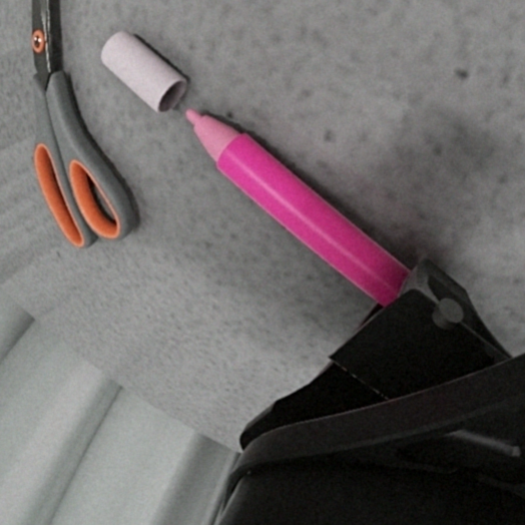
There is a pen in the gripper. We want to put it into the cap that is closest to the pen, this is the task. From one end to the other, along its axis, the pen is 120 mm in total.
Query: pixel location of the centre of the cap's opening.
[172, 96]

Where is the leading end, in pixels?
[188, 111]

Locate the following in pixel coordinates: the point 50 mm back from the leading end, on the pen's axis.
[290, 201]

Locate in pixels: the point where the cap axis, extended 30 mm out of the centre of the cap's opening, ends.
[230, 145]

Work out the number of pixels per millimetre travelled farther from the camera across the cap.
1.0

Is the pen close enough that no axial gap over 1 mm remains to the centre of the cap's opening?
No

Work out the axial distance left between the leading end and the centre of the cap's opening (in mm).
9.9 mm

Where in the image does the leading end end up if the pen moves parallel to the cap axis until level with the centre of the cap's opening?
[170, 96]

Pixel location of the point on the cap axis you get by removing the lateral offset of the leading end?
[190, 111]

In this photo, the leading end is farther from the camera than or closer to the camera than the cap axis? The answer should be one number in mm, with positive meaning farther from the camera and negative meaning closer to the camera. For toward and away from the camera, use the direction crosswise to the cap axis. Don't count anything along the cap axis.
-1.6

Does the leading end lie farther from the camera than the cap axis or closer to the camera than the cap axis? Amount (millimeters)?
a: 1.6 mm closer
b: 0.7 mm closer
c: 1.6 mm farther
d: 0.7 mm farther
a

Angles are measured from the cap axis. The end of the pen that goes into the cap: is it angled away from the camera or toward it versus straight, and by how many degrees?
Away from the camera, 4°

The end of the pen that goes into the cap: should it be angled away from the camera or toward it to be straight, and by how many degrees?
Toward the camera, 4°
